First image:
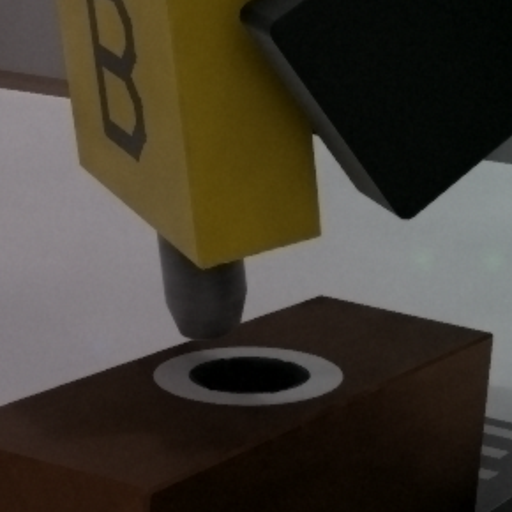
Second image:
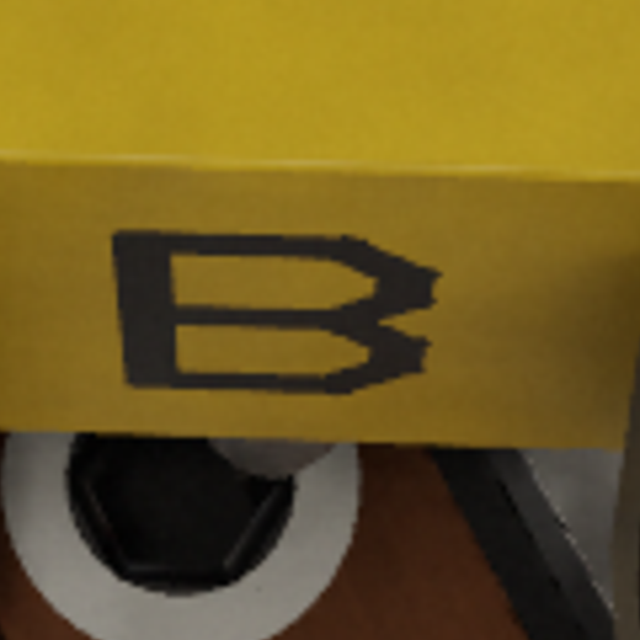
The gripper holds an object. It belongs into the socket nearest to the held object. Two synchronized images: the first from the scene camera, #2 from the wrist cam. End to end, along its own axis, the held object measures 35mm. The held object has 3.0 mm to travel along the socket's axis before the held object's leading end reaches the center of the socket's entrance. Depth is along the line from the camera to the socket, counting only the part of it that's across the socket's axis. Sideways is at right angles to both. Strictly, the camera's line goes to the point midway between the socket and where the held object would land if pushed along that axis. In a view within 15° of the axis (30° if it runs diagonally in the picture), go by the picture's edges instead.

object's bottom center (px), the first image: (210, 329)
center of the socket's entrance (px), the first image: (250, 374)
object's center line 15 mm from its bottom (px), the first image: (189, 152)
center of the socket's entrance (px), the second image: (181, 481)
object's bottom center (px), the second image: (273, 423)
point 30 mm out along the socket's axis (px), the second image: (222, 384)
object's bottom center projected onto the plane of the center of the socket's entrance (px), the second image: (268, 432)
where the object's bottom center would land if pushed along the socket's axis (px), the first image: (207, 365)
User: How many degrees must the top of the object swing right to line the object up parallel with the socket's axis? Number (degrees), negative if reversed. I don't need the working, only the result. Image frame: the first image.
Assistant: 10
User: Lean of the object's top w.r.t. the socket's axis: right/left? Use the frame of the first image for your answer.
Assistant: left
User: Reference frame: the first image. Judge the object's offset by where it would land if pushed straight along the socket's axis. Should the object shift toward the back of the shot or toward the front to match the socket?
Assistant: Toward the front
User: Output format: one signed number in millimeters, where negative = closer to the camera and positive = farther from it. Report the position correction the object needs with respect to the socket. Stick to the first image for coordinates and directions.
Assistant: -2.2
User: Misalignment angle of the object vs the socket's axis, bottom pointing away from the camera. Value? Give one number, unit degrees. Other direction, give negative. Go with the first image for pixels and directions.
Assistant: 9
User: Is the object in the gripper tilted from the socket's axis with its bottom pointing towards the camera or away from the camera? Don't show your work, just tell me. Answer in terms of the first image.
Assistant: away
